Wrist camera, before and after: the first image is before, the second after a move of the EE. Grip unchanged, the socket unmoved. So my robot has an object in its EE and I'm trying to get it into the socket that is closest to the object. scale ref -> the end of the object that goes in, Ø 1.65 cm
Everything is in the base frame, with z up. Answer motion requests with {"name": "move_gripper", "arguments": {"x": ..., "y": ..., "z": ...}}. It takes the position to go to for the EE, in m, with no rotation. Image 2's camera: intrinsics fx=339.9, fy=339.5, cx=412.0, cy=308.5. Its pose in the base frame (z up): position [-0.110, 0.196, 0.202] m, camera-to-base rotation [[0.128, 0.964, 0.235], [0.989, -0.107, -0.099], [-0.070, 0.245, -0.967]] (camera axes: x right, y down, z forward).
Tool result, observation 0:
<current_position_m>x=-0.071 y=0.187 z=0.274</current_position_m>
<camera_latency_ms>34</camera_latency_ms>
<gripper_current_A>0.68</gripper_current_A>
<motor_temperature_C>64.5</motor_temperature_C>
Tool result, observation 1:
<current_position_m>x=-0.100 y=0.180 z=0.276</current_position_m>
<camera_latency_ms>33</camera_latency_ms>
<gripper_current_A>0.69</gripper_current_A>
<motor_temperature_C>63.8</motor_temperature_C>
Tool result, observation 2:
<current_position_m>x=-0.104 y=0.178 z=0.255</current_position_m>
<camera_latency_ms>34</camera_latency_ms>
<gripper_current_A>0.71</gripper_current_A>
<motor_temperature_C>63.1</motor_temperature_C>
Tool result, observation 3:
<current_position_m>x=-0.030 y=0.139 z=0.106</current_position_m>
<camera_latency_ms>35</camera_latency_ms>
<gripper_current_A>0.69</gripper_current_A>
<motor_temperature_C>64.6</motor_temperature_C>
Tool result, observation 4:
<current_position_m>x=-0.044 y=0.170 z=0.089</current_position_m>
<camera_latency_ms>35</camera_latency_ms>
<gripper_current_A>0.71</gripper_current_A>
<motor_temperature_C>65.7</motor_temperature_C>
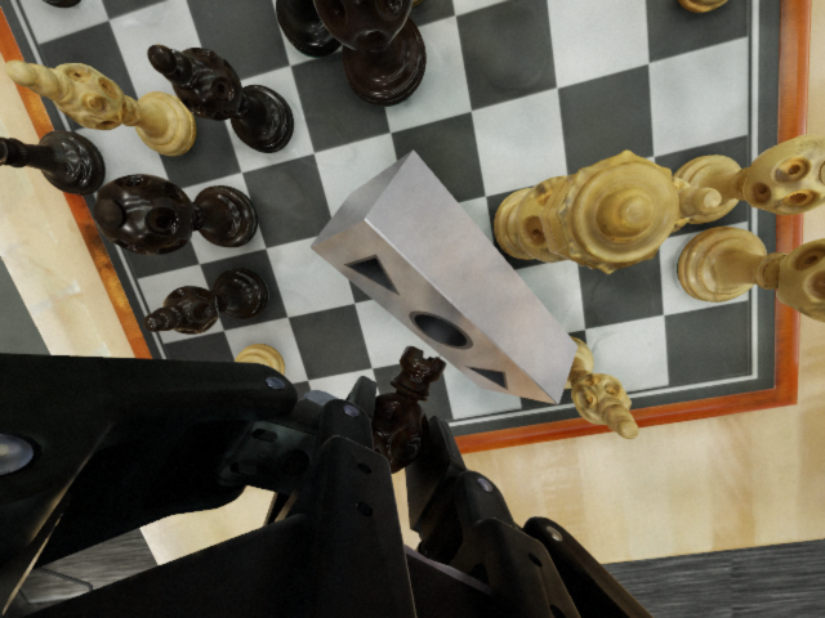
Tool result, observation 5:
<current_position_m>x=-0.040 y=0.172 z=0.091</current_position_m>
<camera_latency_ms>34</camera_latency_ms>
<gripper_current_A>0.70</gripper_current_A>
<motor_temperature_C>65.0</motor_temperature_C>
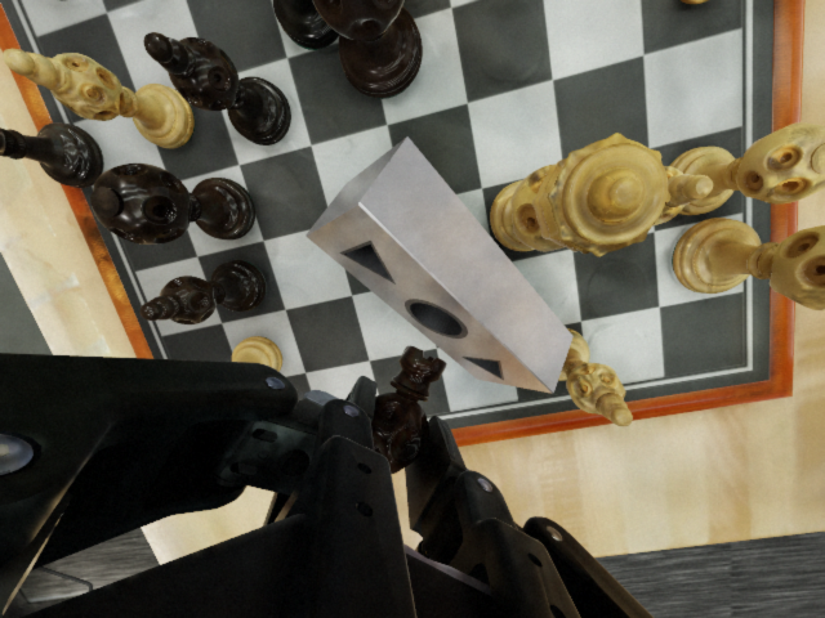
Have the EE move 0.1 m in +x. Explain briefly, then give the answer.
Now at x=-0.040 y=0.172 z=0.091
Move by x=0.100 y=0.000 z=0.000
x: -0.040 + 0.100 = 0.060
y: 0.172 + 0.000 = 0.172
z: 0.091 + 0.000 = 0.091
So: {"name": "move_gripper", "arguments": {"x": 0.060, "y": 0.172, "z": 0.091}}
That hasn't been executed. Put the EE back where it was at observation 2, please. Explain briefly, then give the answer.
Now at x=-0.040 y=0.172 z=0.091
Move by x=-0.064 y=0.006 z=0.164
x: -0.040 - 0.064 = -0.104
y: 0.172 + 0.006 = 0.178
z: 0.091 + 0.164 = 0.255
So: {"name": "move_gripper", "arguments": {"x": -0.104, "y": 0.178, "z": 0.255}}
